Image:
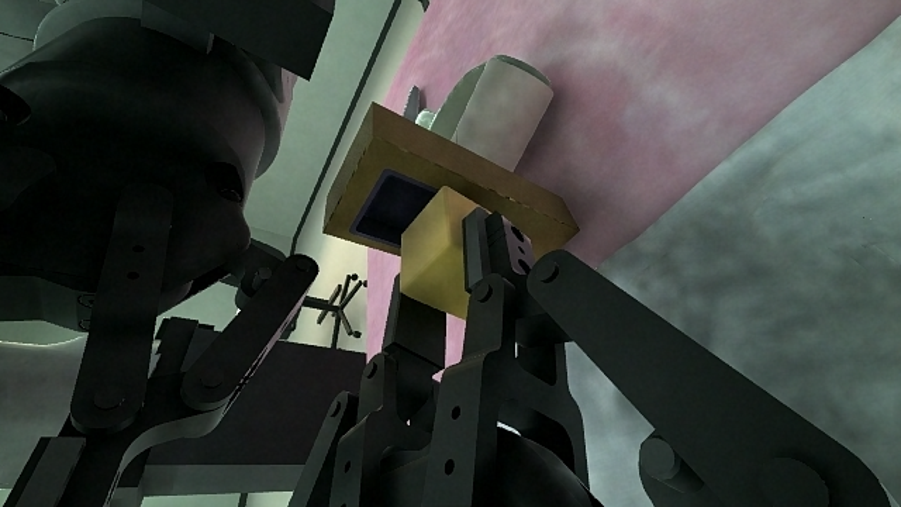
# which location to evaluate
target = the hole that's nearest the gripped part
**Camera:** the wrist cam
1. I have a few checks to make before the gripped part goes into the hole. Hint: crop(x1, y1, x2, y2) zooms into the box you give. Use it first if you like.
crop(300, 50, 630, 380)
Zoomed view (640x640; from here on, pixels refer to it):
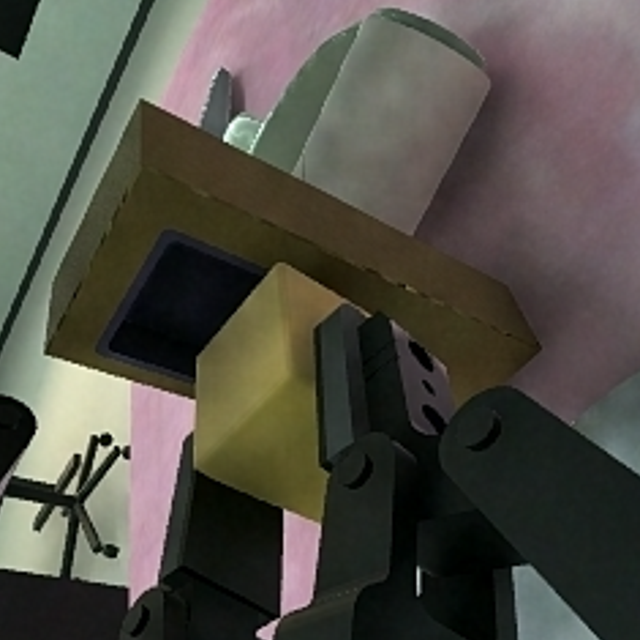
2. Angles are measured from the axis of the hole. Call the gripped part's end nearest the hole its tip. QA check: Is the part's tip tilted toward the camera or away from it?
The tip is tilted 4° away from the camera.
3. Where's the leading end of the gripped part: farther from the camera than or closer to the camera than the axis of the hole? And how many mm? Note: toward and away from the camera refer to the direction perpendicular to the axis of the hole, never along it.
4.1 mm farther
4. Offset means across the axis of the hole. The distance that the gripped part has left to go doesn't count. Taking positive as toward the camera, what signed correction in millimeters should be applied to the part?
+4.1 mm
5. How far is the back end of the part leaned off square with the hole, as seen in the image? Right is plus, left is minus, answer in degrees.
-5°
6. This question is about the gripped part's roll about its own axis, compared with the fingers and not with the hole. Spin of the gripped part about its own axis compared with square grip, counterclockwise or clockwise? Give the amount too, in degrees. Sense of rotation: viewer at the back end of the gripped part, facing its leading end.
7° counterclockwise
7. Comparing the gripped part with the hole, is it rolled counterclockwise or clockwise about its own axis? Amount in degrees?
4° clockwise
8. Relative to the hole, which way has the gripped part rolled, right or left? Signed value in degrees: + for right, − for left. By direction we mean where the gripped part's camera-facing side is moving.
+4
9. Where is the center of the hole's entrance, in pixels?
(208, 323)
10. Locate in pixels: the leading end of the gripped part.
(296, 343)
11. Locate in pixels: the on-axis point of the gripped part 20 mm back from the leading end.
(302, 409)
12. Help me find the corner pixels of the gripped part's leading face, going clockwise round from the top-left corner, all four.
(278, 255), (400, 329), (310, 415), (194, 357)
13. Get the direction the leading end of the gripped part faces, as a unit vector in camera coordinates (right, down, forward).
[-0.05, -0.69, 0.72]
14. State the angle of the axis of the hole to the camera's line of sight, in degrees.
41
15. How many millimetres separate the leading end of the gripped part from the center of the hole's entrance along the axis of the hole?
6.2 mm
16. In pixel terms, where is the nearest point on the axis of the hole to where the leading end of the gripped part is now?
(209, 343)
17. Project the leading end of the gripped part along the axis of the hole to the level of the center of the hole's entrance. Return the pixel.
(292, 324)
